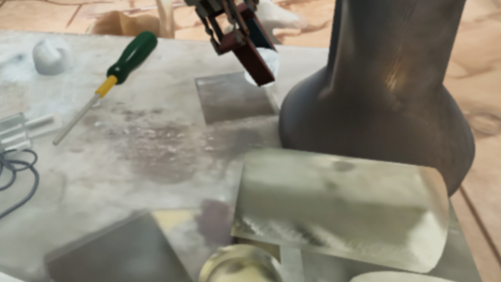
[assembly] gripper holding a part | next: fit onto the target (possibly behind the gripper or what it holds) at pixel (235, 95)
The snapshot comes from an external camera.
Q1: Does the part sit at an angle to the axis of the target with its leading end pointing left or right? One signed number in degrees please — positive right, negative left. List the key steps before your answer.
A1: Leading end at (260, 76)
20 mm back along its center line: (263, 62)
If it were straight, that would be at (262, 62)
The difference has a component of 1.2 px right
At about 0.89 px/mm, that's 1.2 / 0.89 = 1.3 mm
Its top leans asin(1.3 / 20) = 4° that way, so its leading end points left
Final answer: -4
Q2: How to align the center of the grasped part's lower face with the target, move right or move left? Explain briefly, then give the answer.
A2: Leading end at (260, 76), target at (235, 95)
Gap along the axis ≈ 9.7 mm
Pushed straight on, it lands at (260, 82)
Its miss has a component of 24.0 px right
Scale that way ≈ 0.87 px/mm
Offset = 24.0 / 0.87 = 27.6 mm
Final answer: Left
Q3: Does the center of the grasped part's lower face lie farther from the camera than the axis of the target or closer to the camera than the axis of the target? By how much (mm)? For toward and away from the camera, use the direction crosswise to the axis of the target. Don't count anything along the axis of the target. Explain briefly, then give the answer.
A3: Leading end at (260, 76), target at (235, 95)
Gap along the axis ≈ 9.7 mm
Pushed straight on, it lands at (260, 82)
Its miss has a component of 14.5 px farther from the camera
Scale that way ≈ 0.54 px/mm
Offset = 14.5 / 0.54 = 26.9 mm
Final answer: Farther, 26.9 mm
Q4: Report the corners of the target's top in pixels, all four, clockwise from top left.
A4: (193, 77), (260, 69), (282, 116), (206, 126)
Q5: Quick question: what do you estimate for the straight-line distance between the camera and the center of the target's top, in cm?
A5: 46.8 cm
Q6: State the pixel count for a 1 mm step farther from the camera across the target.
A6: 0.6
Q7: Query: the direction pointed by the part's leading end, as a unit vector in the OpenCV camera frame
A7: [-0.03, 0.79, 0.62]
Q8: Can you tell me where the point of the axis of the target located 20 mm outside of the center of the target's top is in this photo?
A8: (235, 81)
